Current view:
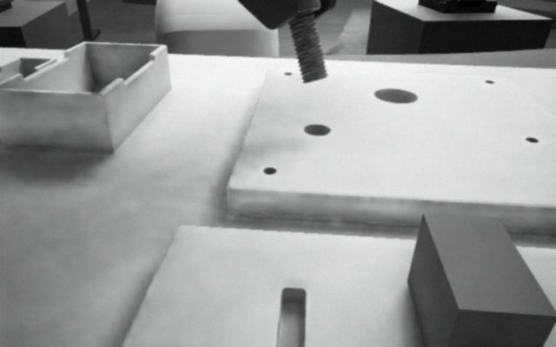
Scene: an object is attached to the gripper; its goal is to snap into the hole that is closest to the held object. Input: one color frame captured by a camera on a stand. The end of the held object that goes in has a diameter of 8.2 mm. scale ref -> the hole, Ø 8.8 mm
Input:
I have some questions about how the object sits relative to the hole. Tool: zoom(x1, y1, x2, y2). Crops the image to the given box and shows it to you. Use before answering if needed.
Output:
zoom(230, 0, 410, 180)
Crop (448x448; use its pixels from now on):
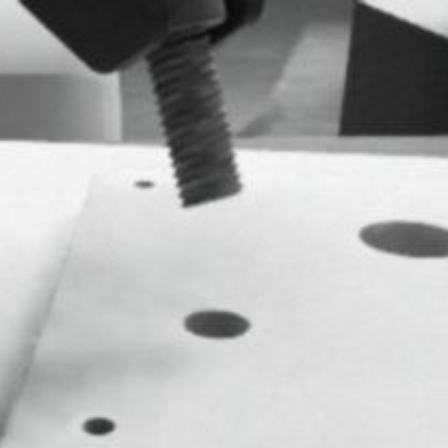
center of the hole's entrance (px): x=216, y=323
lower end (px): x=213, y=199
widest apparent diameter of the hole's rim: 67 px
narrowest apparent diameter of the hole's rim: 27 px
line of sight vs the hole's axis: 66°
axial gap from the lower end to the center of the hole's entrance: 17.4 mm
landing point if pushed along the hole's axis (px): x=205, y=327

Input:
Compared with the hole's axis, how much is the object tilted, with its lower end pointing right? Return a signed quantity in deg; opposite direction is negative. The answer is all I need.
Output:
+17

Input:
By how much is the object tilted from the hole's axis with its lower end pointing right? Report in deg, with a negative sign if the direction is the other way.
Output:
+17

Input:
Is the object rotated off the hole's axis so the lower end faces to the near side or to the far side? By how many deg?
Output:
near side, 14°

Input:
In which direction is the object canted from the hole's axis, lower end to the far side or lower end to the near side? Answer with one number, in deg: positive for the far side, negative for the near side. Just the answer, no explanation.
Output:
-14

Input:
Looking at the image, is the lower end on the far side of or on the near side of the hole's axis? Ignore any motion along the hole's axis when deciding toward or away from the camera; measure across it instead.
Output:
near side

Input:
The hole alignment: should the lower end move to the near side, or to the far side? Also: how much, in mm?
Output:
far side, 1.5 mm
